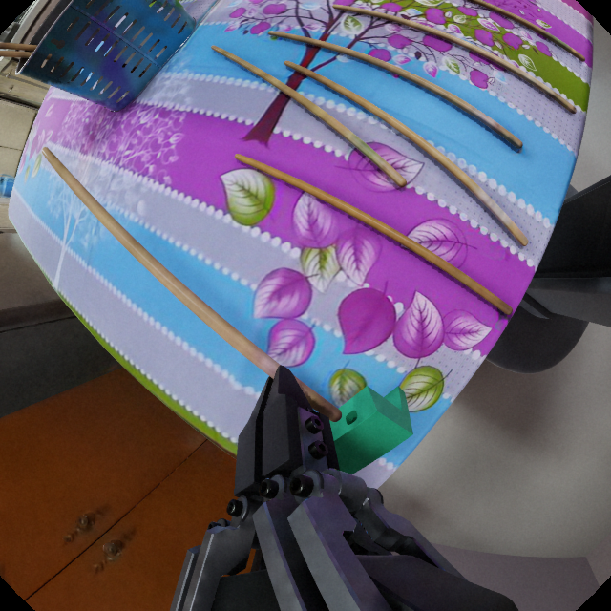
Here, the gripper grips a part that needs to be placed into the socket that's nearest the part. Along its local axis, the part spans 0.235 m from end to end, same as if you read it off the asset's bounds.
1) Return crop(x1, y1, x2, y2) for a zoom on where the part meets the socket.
crop(290, 350, 390, 450)
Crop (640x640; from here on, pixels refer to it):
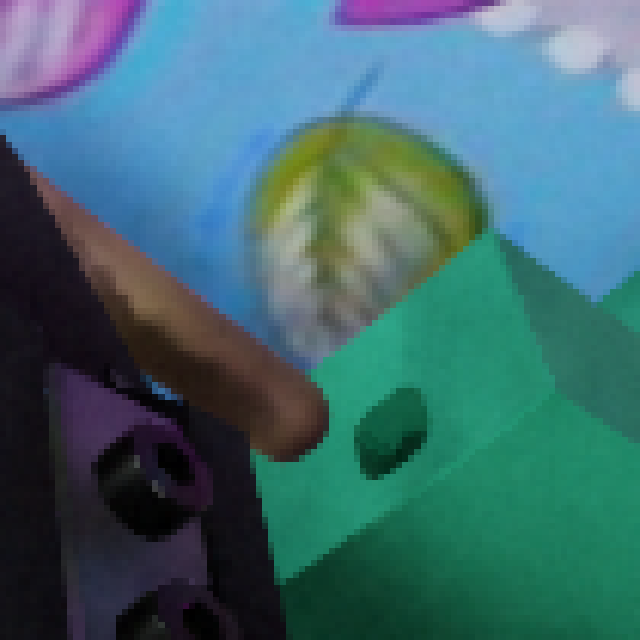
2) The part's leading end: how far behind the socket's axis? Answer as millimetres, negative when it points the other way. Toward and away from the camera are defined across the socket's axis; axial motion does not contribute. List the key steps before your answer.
Leading end at (314, 437), socket at (391, 432)
Gap along the axis ≈ 8.3 mm
Pushed straight in, it lands at (383, 477)
Its miss has a component of 17.4 px toward the viewer
Scale that way ≈ 8.0 px/mm
Offset = 17.4 / 8.0 = 2.2 mm
So: -2.2
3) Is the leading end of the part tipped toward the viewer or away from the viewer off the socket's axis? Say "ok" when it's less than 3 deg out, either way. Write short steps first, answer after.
If it were straight, the part would be seen about 51° from end-on
It's seen about 63° from end-on
Its tail end leans 63 - 51 = 12° away from the viewer, so its leading end points toward the viewer
So: toward
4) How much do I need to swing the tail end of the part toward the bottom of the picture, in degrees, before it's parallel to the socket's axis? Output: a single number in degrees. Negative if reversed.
+4
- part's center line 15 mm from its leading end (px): (170, 332)
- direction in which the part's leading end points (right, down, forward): [0.75, 0.64, 0.13]
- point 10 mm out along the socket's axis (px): (308, 381)
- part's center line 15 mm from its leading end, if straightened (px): (177, 354)
